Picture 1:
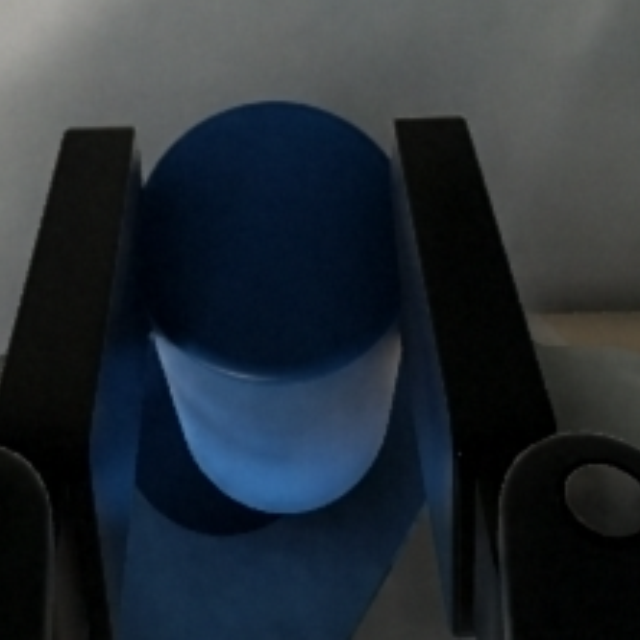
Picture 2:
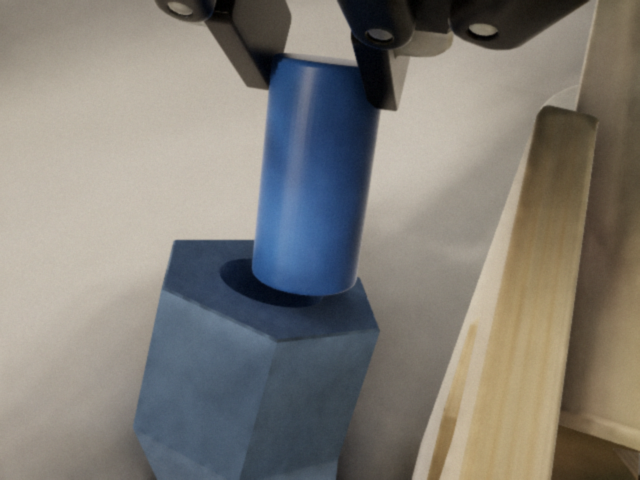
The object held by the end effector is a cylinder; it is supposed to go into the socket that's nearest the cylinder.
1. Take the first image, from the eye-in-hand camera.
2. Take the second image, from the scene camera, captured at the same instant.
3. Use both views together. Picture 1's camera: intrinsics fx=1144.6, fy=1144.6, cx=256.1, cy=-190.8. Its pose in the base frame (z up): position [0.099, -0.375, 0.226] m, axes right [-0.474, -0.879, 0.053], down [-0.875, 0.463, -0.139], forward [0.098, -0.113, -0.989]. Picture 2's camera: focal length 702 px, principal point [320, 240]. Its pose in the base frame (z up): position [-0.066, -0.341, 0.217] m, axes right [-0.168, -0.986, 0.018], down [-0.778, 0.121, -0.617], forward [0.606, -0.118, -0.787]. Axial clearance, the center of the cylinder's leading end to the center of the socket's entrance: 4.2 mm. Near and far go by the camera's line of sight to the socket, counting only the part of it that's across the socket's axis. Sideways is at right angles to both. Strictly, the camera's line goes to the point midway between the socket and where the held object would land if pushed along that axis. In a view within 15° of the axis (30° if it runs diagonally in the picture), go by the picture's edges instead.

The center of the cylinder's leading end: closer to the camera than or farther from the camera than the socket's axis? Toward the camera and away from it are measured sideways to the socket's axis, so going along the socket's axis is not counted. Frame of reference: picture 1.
Farther
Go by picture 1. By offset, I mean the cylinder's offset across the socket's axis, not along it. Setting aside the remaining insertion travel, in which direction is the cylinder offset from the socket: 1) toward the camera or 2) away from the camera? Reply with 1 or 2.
2
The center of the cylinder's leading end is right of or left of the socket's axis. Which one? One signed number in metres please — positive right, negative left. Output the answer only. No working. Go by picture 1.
0.0069
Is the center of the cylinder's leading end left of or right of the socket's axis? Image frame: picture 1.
Right
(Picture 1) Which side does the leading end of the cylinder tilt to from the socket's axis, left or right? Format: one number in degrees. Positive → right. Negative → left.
7
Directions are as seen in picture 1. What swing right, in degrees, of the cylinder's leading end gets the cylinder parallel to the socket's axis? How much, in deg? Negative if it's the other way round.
-7
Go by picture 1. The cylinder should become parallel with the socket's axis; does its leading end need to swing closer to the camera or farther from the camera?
Closer
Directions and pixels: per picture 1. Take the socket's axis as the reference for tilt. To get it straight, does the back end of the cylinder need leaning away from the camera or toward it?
Away from the camera
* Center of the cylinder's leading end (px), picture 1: [284, 394]
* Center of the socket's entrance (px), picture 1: [223, 412]
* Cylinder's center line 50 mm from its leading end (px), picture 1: [275, 255]
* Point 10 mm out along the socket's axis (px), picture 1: [230, 390]
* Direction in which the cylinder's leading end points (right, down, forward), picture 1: [0.04, 0.67, 0.74]
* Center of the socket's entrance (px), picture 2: [272, 281]
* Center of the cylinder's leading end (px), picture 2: [303, 276]
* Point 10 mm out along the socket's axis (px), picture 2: [280, 248]
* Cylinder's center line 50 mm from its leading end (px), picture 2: [325, 91]
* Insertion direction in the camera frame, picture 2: [-0.26, 0.91, 0.32]
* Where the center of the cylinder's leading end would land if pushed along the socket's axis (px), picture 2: [300, 290]
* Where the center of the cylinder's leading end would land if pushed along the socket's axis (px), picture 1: [280, 403]
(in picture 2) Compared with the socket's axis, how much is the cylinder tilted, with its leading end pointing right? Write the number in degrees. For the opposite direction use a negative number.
8
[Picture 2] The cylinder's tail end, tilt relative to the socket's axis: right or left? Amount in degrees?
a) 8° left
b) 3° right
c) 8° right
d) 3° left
a
